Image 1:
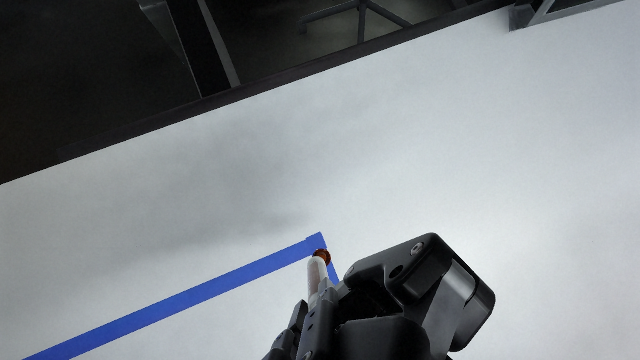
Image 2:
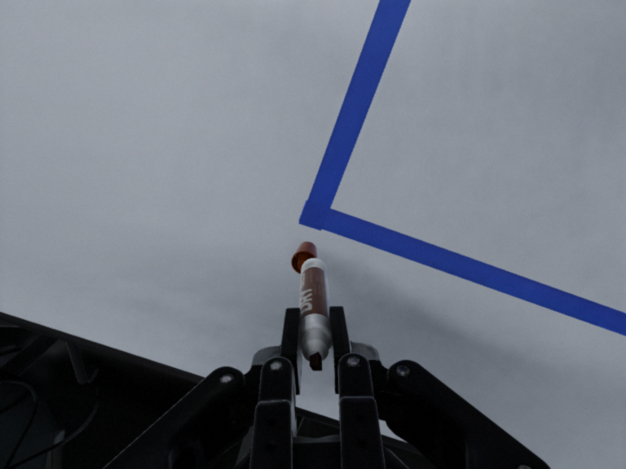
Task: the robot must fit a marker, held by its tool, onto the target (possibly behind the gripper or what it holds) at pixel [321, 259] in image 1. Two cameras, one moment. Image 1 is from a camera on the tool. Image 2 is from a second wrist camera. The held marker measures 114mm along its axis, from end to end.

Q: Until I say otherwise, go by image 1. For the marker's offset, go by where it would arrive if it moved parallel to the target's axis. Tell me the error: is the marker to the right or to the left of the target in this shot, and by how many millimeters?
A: To the left, 5.8 millimeters

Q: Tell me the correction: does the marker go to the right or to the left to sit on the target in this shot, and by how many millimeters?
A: To the right, 5.8 millimeters

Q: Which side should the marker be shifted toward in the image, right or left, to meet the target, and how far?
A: Right, 5.8 mm

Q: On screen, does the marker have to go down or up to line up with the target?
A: Up

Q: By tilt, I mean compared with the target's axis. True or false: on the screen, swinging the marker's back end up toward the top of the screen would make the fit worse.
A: False

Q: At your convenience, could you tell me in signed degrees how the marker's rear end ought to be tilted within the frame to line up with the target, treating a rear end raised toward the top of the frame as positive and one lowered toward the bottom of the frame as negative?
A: +7.9°
